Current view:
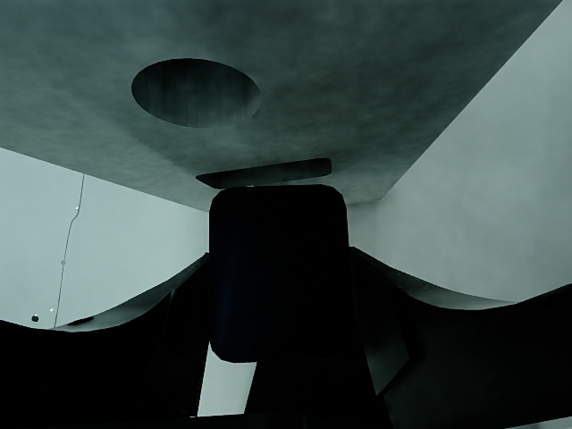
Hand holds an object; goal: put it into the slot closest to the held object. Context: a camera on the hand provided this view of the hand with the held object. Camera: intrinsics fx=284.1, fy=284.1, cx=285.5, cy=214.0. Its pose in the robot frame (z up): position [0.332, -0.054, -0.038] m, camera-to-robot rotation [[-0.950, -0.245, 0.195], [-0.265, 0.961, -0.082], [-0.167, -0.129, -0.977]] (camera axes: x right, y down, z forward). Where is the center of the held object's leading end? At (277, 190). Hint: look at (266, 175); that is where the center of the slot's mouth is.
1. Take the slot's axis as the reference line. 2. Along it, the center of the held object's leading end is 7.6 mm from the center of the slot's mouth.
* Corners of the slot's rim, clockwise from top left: (190, 176), (331, 156), (331, 175), (216, 190)
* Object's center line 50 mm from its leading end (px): (280, 289)
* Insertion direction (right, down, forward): [-0.09, -0.99, 0.15]
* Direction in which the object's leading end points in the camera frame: [-0.04, -0.99, 0.16]
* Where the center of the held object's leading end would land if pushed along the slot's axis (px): (276, 176)
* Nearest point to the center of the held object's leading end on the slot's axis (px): (267, 190)
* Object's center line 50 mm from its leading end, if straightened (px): (286, 288)

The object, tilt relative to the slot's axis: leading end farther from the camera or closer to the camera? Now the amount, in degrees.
Farther, 1°

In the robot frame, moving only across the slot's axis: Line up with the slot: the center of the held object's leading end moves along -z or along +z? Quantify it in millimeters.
+z, 3.3 mm

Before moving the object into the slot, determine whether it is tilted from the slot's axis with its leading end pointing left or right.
Right

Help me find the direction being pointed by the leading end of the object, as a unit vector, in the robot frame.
[0.31, -0.95, -0.02]

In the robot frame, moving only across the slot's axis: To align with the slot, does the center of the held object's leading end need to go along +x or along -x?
+x

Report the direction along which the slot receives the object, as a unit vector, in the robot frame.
[0.35, -0.94, 0.00]

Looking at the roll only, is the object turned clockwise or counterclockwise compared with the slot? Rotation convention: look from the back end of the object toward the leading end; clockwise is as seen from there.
Clockwise

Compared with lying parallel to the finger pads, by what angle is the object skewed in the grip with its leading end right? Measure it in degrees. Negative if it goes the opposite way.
1

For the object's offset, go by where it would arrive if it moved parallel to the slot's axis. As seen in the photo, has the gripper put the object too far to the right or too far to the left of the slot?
It has put it too far to the right.

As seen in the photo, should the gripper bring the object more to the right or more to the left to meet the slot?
It should bring it more to the left.
